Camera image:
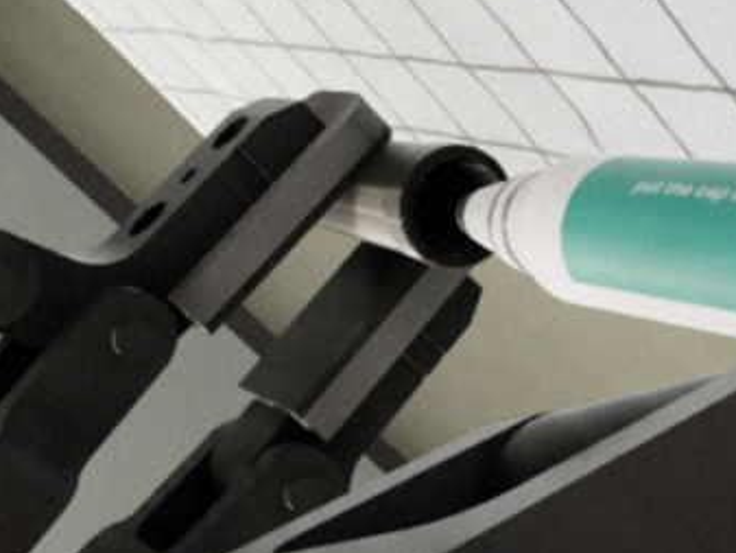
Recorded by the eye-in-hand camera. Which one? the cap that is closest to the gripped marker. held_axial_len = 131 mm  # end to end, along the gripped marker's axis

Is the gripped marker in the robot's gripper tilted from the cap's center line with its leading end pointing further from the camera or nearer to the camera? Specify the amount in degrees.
0 deg
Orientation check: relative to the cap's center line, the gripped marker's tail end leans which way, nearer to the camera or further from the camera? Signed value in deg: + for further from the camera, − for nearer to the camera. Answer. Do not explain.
0
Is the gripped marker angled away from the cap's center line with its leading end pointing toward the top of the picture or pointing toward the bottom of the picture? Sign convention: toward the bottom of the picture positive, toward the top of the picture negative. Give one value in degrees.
+2
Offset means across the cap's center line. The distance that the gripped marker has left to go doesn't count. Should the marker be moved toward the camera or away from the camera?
away from the camera
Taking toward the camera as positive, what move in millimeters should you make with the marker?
-8 mm
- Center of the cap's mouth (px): [459, 207]
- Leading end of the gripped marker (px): [460, 212]
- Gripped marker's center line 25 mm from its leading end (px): [558, 225]
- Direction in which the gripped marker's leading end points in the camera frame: [-0.52, -0.09, 0.85]
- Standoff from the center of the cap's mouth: 17 mm
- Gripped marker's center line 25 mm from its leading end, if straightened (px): [558, 231]
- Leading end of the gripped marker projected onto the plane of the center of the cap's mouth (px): [403, 200]
